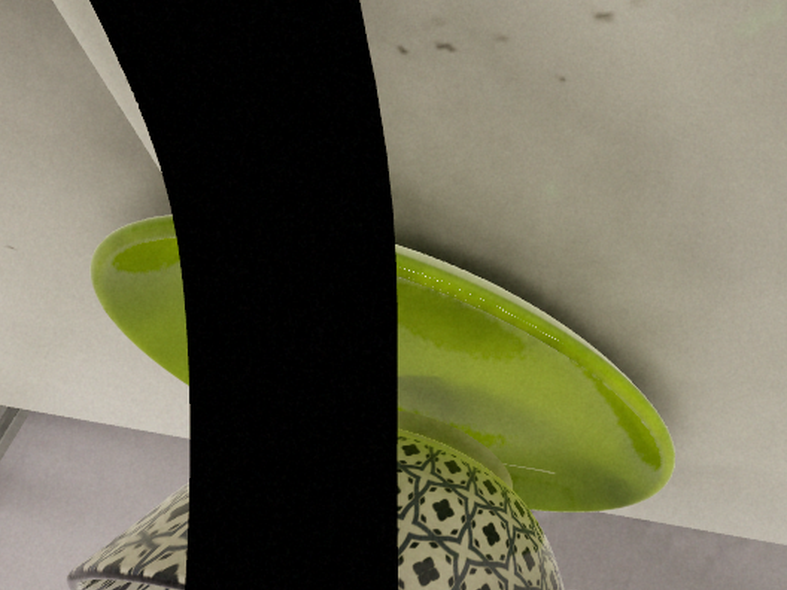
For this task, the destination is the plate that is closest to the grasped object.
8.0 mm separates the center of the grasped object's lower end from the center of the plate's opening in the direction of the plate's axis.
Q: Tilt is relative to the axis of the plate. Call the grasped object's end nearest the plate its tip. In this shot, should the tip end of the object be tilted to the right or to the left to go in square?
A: It should be tilted to the left.
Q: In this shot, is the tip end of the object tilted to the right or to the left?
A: It's tilted to the right.
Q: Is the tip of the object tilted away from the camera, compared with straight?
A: Yes
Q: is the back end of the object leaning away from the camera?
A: no
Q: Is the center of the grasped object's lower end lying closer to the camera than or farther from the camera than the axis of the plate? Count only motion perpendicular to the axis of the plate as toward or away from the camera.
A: Farther
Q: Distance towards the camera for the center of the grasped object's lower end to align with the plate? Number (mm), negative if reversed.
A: +6.3
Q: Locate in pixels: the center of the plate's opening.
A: [398, 423]
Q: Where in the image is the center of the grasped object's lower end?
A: [425, 466]
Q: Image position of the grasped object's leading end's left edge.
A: [336, 431]
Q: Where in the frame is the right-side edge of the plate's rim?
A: [630, 502]
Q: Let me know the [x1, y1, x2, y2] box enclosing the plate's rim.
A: [105, 238, 660, 510]
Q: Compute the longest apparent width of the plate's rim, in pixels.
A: 590 px
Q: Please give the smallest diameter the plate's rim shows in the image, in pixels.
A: 189 px
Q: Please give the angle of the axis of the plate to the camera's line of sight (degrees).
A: 73°
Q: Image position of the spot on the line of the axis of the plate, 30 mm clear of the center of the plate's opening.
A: [361, 524]
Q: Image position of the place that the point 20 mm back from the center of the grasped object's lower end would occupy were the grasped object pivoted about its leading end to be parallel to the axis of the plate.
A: [403, 532]
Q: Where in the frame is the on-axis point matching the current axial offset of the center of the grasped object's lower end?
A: [389, 448]
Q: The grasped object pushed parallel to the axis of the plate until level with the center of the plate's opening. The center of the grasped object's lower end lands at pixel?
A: [433, 441]
